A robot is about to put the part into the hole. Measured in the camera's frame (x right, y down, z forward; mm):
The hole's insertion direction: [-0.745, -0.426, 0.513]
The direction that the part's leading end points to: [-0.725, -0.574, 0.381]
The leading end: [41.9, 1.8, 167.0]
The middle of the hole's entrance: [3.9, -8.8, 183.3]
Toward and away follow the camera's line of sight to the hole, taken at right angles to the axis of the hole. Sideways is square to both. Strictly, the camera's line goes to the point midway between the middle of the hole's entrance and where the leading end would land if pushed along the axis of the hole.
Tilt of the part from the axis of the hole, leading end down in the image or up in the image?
Up
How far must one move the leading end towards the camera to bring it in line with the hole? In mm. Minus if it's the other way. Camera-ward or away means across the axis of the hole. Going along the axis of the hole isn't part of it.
6
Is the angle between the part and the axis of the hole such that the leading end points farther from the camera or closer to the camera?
Closer
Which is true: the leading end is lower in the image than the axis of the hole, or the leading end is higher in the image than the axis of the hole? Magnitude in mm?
9 mm higher
